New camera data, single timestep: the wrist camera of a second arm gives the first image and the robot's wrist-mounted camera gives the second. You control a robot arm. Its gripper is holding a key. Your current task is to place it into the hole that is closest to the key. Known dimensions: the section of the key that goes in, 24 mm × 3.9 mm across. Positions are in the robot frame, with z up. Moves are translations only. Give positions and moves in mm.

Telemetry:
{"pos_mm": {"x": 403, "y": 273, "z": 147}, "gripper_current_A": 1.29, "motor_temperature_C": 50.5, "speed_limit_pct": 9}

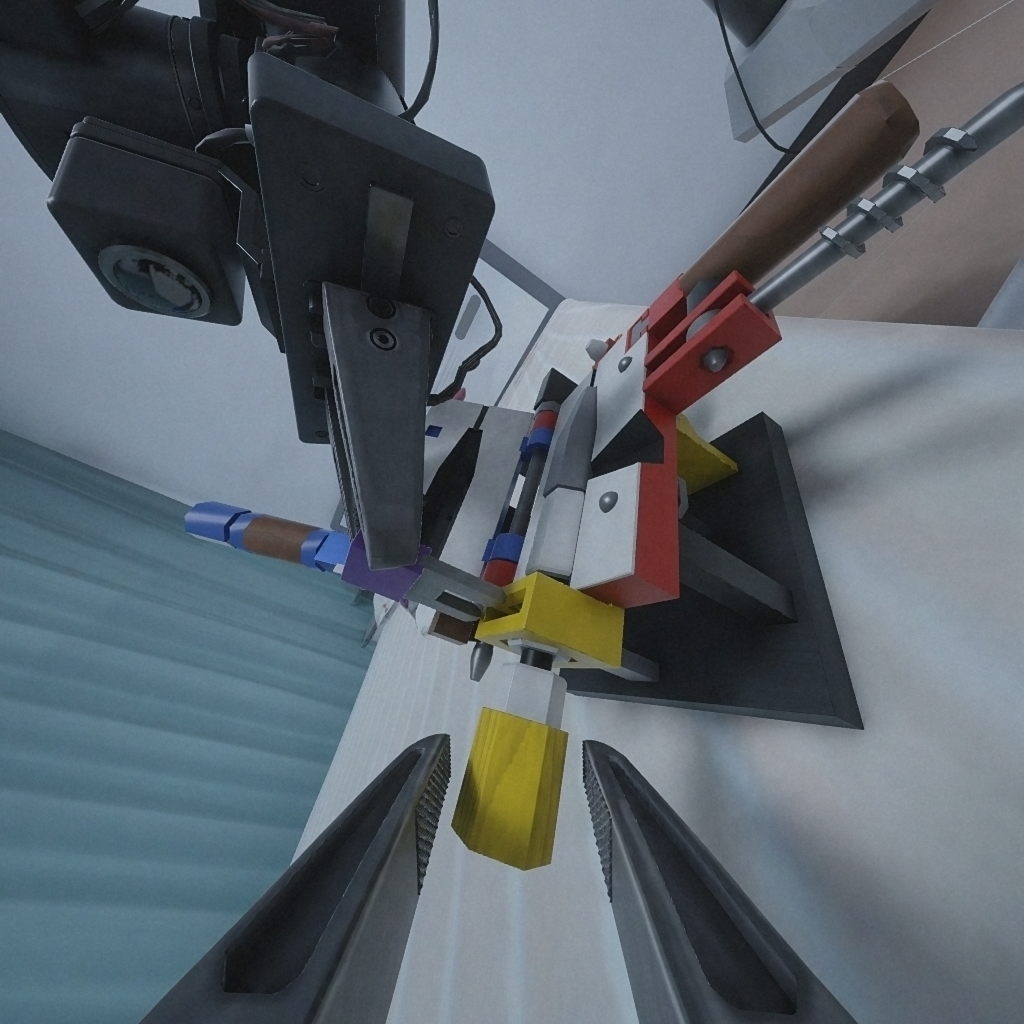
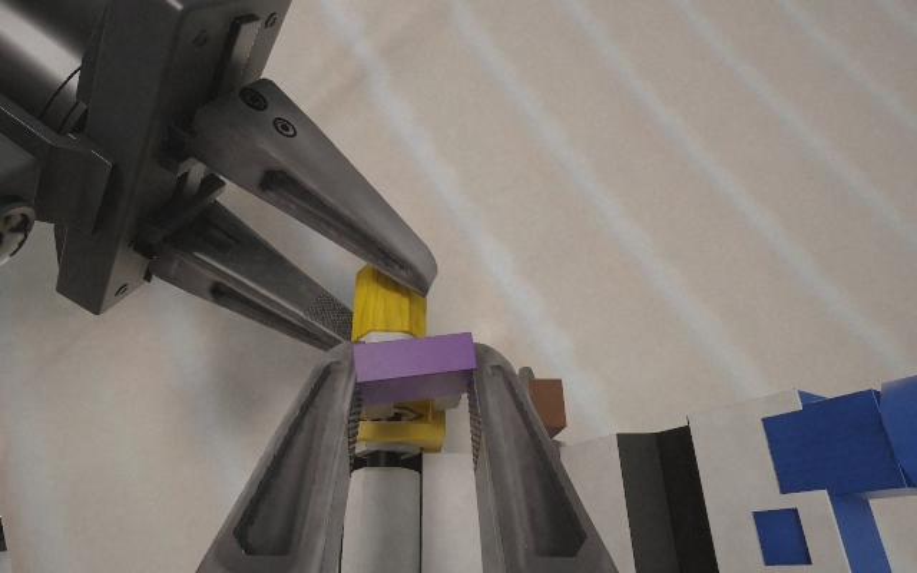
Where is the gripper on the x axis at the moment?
403 mm
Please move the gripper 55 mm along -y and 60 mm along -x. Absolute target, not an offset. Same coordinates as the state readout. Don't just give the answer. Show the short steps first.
Now at {"x": 403, "y": 273, "z": 147}
Move by {"x": -60, "y": -55, "z": 0}
x: 403 - 60 = 343
y: 273 - 55 = 218
z: 147 + 0 = 147
Answer: {"x": 343, "y": 218, "z": 147}
